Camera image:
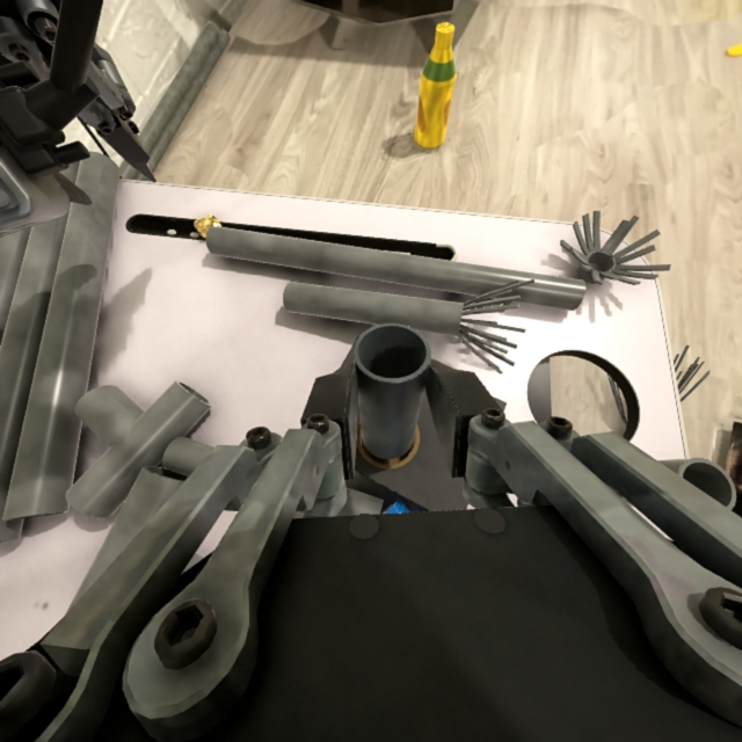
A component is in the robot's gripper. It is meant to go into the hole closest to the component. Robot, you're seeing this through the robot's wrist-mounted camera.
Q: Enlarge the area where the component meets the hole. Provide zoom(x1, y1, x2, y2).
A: zoom(310, 340, 510, 540)
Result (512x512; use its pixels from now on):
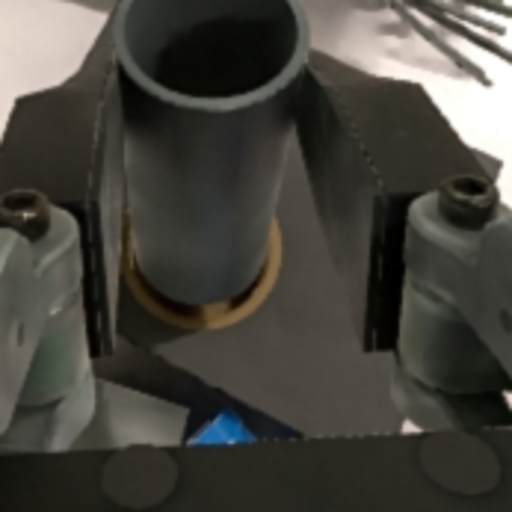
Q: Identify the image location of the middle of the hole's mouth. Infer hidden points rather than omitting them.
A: (199, 244)
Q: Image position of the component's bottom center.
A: (199, 241)
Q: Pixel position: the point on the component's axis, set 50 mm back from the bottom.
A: (206, 114)
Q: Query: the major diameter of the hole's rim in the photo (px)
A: 145 px
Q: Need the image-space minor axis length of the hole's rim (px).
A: 141 px
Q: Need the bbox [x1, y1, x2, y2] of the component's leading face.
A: [134, 183, 266, 305]
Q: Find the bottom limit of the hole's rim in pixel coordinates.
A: (200, 319)
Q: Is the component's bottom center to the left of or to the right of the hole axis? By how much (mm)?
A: 0 mm
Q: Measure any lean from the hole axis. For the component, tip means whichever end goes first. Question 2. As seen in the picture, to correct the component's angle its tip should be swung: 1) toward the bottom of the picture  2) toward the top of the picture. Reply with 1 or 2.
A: 2
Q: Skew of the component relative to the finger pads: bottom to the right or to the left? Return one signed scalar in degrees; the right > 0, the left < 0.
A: -1
